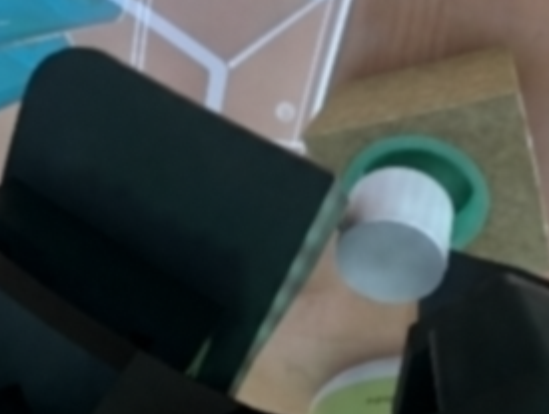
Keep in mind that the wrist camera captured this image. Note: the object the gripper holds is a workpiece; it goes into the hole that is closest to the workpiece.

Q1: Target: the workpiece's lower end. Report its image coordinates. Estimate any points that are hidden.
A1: (399, 211)

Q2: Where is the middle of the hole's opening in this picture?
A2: (414, 201)

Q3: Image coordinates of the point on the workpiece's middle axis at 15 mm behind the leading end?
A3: (391, 254)

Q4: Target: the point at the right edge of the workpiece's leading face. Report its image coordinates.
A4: (451, 221)

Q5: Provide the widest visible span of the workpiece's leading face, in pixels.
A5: 104 px

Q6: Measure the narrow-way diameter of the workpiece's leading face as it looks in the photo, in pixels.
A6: 83 px

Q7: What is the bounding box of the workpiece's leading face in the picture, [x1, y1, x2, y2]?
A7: [348, 166, 452, 251]

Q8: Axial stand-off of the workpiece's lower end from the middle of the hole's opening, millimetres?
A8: 8 mm

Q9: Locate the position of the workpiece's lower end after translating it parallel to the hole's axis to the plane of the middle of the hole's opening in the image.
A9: (404, 193)

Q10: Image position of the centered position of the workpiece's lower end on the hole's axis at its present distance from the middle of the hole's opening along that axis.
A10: (410, 220)

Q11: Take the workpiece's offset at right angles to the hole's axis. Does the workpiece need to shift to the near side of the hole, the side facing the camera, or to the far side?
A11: far

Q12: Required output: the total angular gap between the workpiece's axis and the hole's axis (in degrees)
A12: 2°
